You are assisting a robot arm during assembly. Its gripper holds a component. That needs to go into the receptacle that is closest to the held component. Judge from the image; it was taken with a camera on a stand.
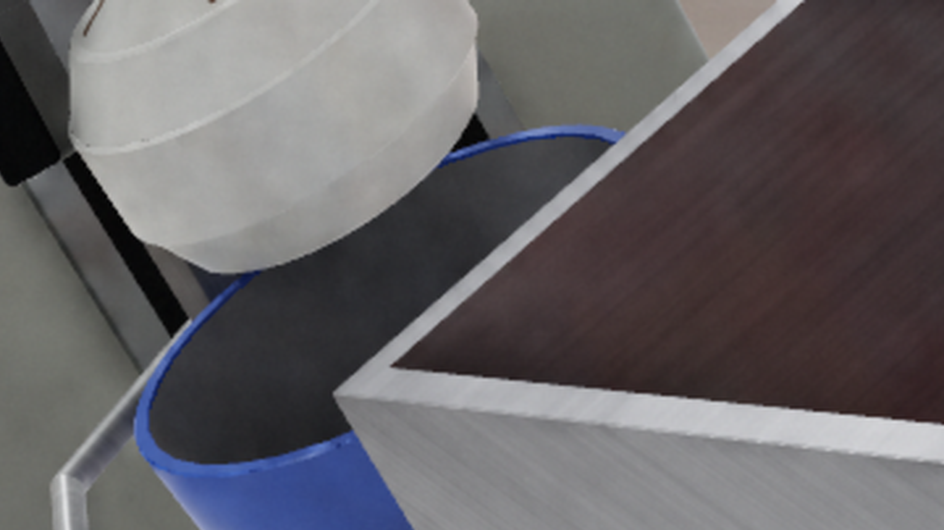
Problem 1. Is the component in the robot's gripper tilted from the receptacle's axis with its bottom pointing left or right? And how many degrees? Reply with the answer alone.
Right, 2 degrees
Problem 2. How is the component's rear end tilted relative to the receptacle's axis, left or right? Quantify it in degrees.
Left, 2 degrees
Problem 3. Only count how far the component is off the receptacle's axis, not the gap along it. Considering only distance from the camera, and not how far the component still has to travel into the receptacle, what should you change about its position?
Move it closer to the camera
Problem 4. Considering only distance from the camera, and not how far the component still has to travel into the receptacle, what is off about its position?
It is too far from the camera
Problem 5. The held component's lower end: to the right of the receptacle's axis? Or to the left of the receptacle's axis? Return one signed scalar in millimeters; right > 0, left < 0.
2
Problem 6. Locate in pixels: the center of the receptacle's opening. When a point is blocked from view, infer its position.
(389, 294)
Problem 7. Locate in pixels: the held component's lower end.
(338, 176)
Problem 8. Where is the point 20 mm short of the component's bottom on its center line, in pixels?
(245, 32)
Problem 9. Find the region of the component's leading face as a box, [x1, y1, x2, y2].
[195, 74, 483, 281]
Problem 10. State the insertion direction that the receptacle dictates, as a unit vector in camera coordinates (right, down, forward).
[0.47, 0.80, 0.39]
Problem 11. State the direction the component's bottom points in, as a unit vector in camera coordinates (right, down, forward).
[0.50, 0.77, 0.39]
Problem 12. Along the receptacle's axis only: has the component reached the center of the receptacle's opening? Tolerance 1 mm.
No
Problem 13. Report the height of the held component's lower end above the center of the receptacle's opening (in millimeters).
14 mm
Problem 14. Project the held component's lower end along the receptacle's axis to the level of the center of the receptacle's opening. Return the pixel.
(400, 280)
